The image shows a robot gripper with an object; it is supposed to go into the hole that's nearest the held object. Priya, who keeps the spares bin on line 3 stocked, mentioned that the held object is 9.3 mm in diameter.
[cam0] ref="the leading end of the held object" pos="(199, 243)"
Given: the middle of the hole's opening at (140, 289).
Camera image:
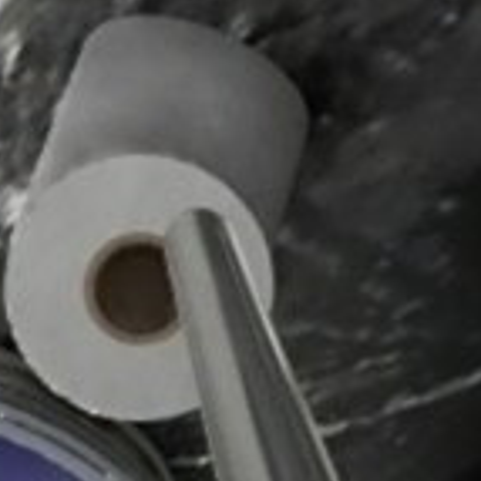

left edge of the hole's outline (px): (93, 289)
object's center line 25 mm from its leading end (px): (211, 280)
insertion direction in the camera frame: [-0.07, -0.28, 0.96]
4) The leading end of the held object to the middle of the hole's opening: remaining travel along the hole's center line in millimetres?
Unclear when looking along the axis: probably 4 to 34 mm. A look from the side would settle it.
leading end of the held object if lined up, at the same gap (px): (142, 300)
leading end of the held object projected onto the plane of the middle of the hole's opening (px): (195, 234)
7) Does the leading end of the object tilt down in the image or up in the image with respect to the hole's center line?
up
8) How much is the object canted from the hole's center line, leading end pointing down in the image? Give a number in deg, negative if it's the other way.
-2
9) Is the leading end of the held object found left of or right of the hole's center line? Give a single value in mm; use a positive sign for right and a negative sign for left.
7
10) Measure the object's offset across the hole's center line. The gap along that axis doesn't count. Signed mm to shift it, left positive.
7 mm
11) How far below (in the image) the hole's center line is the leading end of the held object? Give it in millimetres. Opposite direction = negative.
-7
